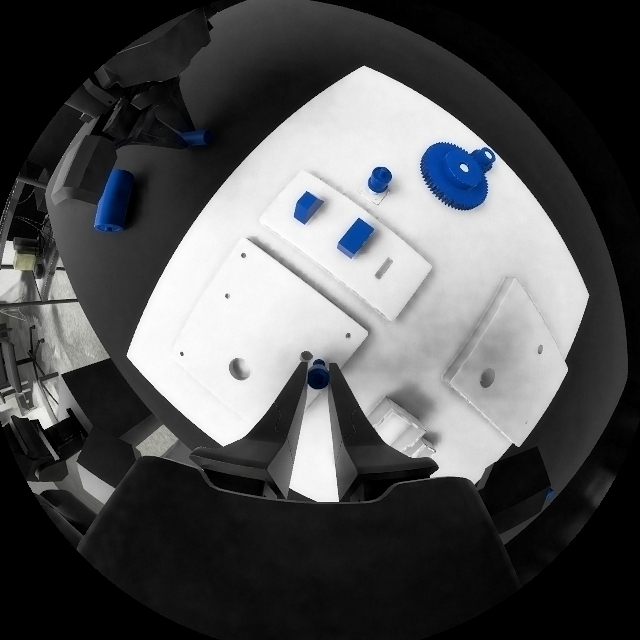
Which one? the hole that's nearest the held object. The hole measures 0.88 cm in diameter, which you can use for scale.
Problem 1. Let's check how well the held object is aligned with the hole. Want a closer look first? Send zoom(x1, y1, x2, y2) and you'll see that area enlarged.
zoom(280, 320, 380, 420)
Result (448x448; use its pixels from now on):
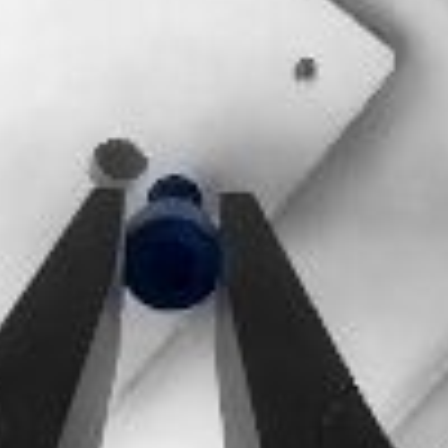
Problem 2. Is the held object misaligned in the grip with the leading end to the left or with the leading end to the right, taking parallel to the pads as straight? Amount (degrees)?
0°
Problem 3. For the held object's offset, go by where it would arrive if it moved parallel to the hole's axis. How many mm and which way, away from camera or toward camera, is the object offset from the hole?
1.8 mm away from the camera.
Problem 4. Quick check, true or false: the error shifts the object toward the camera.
False
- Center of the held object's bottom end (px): [174, 199]
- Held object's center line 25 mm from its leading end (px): [170, 257]
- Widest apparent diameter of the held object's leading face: 55 px
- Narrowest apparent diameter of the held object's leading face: 52 px
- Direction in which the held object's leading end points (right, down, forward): [0.01, -0.10, 1.00]
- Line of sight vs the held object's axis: 17°
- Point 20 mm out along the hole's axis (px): [106, 207]
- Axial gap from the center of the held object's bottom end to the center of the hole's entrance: 4.4 mm
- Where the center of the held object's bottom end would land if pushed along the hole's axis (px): [175, 191]
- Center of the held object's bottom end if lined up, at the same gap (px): [116, 176]
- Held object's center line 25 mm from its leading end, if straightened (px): [169, 258]
